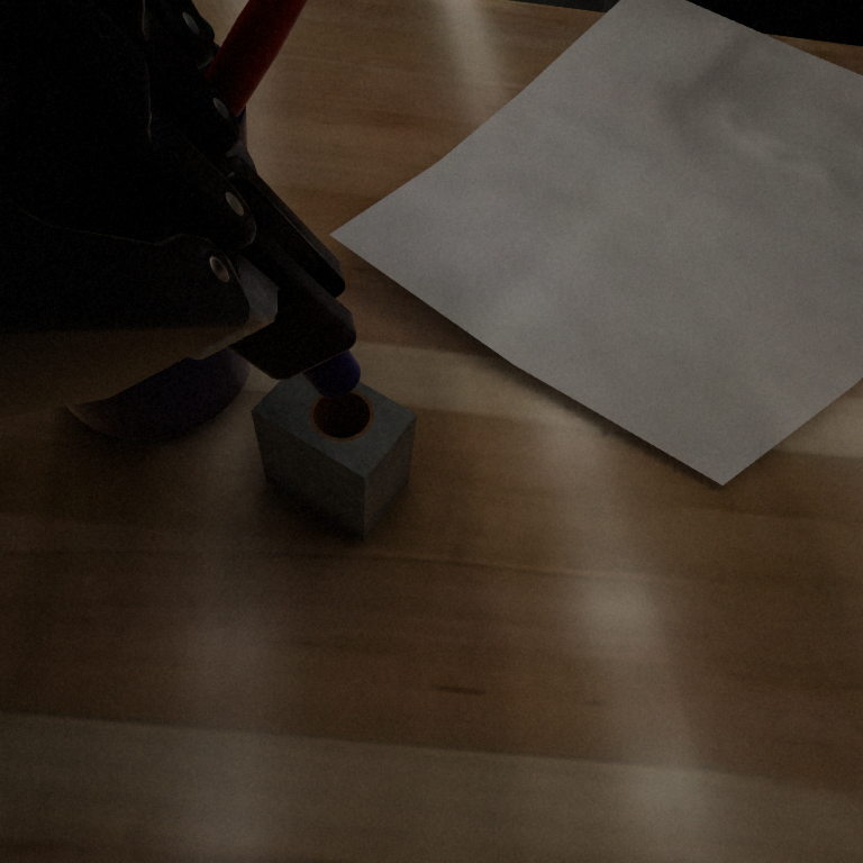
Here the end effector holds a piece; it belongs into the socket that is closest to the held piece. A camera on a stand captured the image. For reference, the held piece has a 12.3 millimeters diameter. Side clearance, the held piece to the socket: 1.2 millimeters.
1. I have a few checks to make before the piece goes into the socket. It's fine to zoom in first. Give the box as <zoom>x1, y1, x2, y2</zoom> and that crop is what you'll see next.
<zoom>270, 340, 410, 480</zoom>
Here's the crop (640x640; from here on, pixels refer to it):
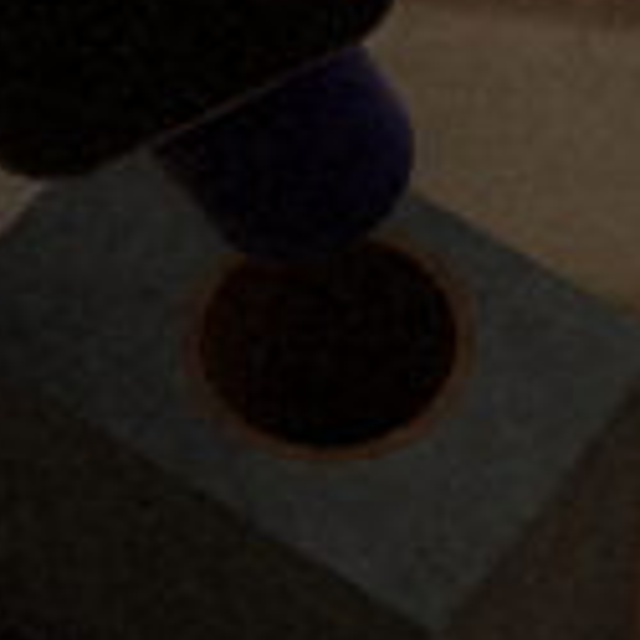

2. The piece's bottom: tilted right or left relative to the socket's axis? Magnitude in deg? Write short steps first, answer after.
Bottom at (313, 171)
10 mm back along its center line: (236, 69)
If it were straight, that would be at (309, 53)
The difference has a component of 73.1 px left
At about 19.69 px/mm, that's 73.1 / 19.69 = 3.7 mm
Its tail end leans asin(3.7 / 10) = 22° that way, so its bottom points right
Final answer: 22° right

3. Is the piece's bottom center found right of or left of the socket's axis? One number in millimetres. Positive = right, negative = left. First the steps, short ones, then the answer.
Bottom at (313, 171), socket at (328, 338)
Gap along the axis ≈ 15.8 mm
Pushed straight in, it lands at (318, 337)
Its miss has a component of 10.0 px left
Scale that way ≈ 17.38 px/mm
Offset = 10.0 / 17.38 = 0.6 mm
Final answer: -0.6
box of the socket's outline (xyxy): [199, 234, 456, 447]
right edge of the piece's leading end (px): (420, 144)
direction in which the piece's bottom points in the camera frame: [0.28, 0.45, 0.85]
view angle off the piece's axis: 40°
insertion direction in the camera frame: [-0.09, 0.54, 0.84]
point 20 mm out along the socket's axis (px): (322, 124)
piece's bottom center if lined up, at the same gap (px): (323, 172)
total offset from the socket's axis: 0.6 mm
